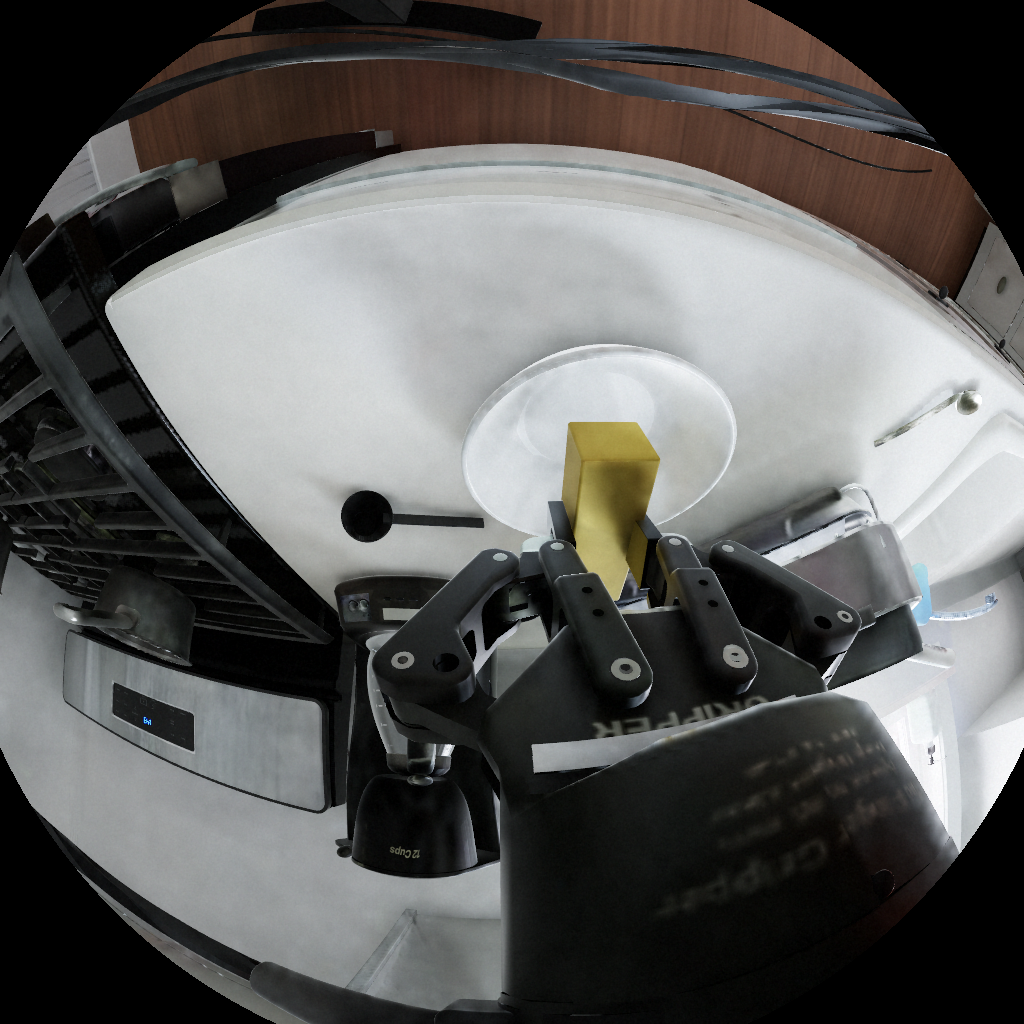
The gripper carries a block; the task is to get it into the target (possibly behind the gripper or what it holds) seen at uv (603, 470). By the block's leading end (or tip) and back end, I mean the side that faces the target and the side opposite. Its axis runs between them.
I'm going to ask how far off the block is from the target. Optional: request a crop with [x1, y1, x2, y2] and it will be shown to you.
[310, 210, 780, 680]
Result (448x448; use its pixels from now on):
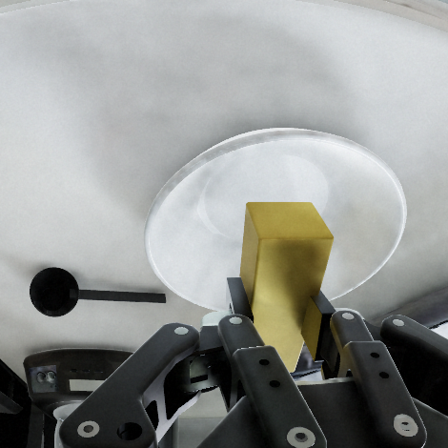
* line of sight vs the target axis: 51.4°
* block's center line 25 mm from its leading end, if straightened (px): (275, 324)
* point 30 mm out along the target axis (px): (289, 299)
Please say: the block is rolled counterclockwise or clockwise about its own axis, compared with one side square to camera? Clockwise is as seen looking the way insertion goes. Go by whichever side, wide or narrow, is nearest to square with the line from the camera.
clockwise
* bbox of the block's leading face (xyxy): [233, 200, 312, 336]
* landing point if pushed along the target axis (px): (263, 251)
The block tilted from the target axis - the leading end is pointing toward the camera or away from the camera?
away
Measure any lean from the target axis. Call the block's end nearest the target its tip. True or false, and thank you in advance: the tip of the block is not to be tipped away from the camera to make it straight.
True
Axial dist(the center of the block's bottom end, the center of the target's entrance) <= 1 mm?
no
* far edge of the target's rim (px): (288, 310)
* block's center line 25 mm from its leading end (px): (278, 316)
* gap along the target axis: 17 mm
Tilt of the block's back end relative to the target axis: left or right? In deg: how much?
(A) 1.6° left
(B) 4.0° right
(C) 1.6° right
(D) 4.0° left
B
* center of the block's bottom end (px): (268, 278)
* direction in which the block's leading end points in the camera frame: [-0.02, -0.67, 0.74]
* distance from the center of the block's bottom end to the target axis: 8 mm
